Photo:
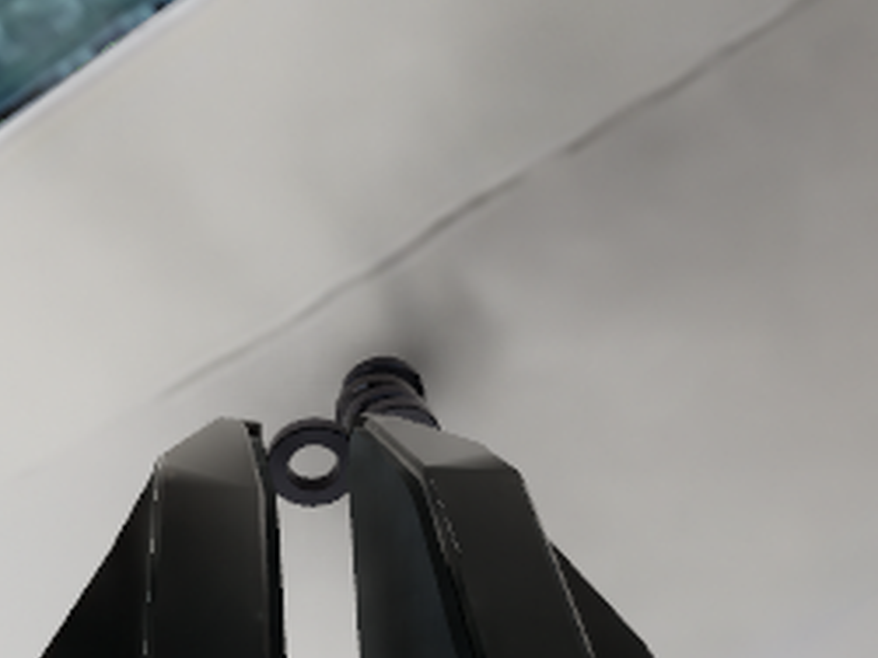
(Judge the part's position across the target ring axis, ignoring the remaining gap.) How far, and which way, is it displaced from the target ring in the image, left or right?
9 mm left
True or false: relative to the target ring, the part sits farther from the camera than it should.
False
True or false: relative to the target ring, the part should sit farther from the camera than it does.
True
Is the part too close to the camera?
Yes.
